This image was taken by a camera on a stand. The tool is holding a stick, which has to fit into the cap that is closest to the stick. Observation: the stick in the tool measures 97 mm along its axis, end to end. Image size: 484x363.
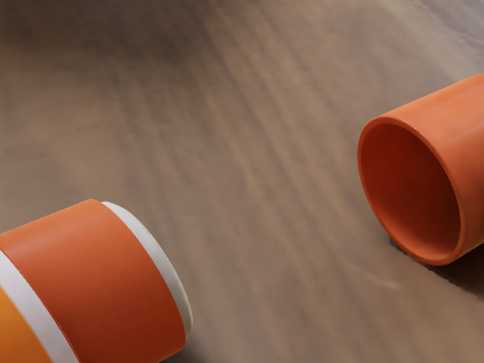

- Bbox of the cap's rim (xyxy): [360, 123, 460, 259]
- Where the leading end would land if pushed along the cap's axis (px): (364, 168)
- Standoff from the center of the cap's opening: 41.0 mm
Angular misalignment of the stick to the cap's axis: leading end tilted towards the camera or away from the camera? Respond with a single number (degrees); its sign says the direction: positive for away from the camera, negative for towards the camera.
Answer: 1
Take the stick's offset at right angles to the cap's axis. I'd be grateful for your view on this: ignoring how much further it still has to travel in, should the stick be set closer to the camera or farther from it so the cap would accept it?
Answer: closer
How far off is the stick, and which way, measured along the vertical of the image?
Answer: 7.4 mm toward the top
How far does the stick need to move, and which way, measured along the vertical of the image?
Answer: 7.4 mm toward the bottom
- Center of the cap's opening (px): (408, 194)
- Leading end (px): (149, 270)
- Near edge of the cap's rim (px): (448, 176)
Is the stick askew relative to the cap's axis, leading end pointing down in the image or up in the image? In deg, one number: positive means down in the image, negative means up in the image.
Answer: 0
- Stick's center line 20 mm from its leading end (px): (10, 336)
